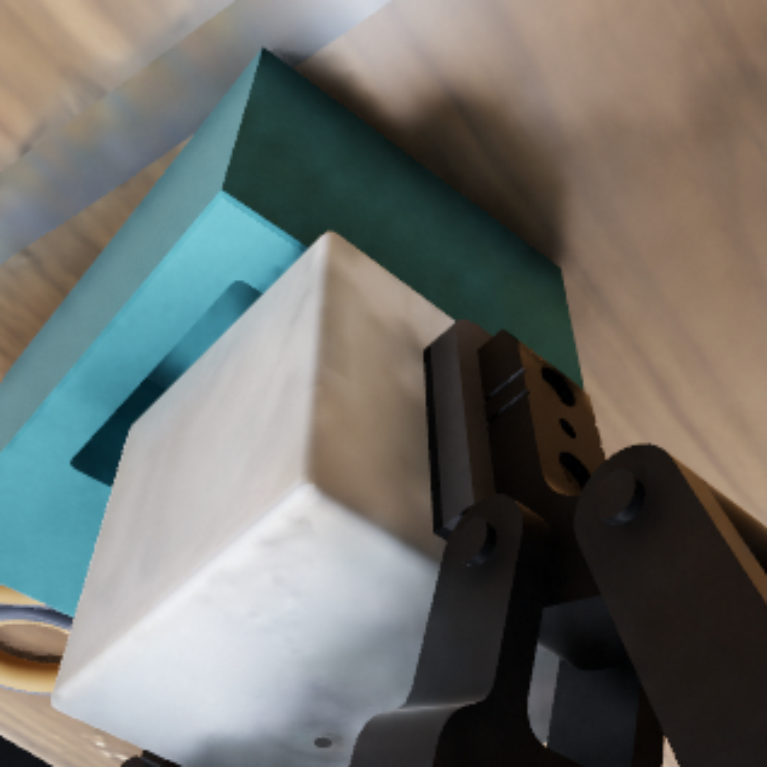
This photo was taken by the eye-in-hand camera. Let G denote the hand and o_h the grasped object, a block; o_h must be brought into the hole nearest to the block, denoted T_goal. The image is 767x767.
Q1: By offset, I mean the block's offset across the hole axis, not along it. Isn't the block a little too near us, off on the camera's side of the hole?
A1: Yes

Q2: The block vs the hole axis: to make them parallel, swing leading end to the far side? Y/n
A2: no

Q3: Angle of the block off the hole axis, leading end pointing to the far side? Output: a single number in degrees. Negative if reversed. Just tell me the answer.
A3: 2

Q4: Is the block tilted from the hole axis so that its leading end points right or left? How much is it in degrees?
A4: left, 1°

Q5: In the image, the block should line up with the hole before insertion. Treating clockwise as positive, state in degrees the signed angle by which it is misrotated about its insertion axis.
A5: +2°

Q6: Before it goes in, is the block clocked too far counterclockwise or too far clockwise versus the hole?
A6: clockwise
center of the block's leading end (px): [349, 417]
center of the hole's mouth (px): [277, 454]
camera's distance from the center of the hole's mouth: 19.0 cm
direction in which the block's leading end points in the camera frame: [0.02, -0.59, 0.81]
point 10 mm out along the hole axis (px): [271, 495]

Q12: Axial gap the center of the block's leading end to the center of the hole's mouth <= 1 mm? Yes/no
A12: no
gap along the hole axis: 7 mm
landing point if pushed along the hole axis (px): [351, 387]
